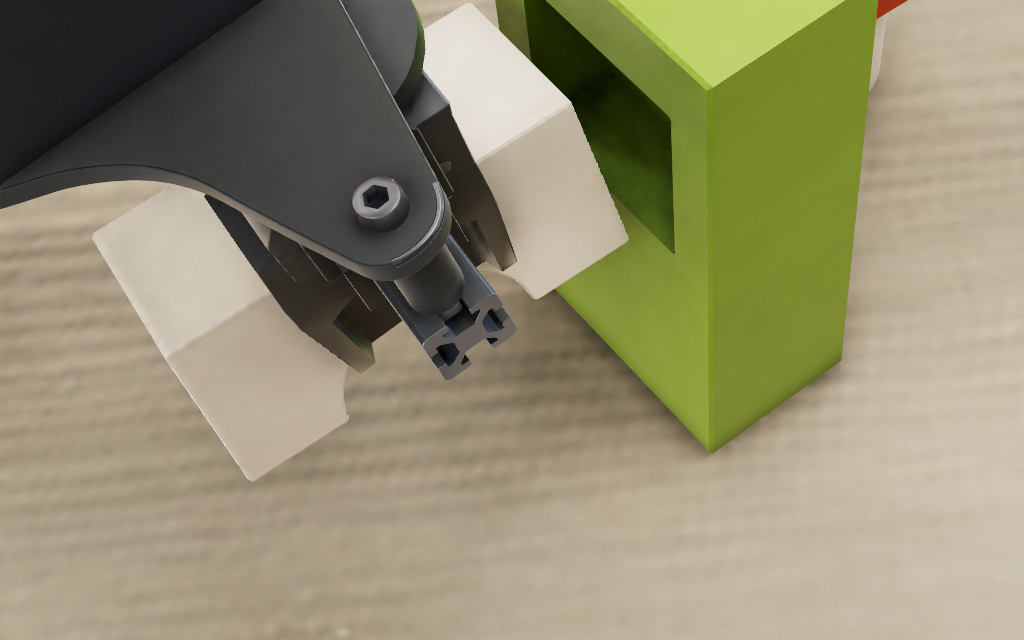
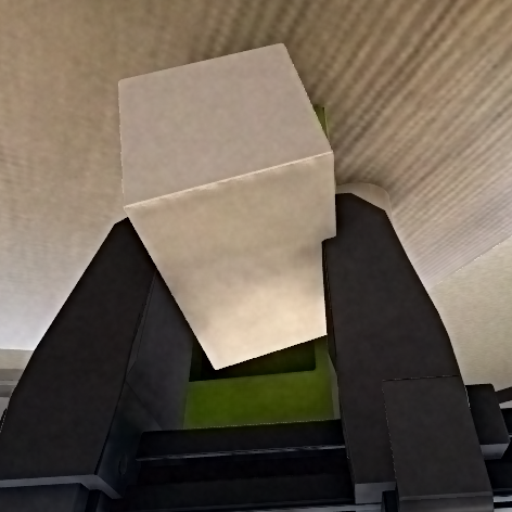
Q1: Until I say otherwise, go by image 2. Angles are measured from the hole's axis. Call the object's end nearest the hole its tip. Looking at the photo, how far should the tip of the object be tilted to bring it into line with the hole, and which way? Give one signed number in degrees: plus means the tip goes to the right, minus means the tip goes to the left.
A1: 5°
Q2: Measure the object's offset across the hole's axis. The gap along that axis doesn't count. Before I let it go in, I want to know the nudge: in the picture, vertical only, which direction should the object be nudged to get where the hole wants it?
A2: Down
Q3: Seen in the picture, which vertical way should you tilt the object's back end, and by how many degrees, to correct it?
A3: Down, 7°
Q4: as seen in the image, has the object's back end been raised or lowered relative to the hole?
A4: it's been raised.
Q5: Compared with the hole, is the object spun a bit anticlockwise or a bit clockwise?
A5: anticlockwise
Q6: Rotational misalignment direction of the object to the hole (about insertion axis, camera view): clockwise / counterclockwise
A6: counterclockwise
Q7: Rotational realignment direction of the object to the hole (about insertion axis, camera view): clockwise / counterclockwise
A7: clockwise
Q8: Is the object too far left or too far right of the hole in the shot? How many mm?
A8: Right, 5.2 mm
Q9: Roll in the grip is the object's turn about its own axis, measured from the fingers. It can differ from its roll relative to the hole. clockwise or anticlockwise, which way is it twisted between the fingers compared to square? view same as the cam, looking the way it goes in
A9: anticlockwise
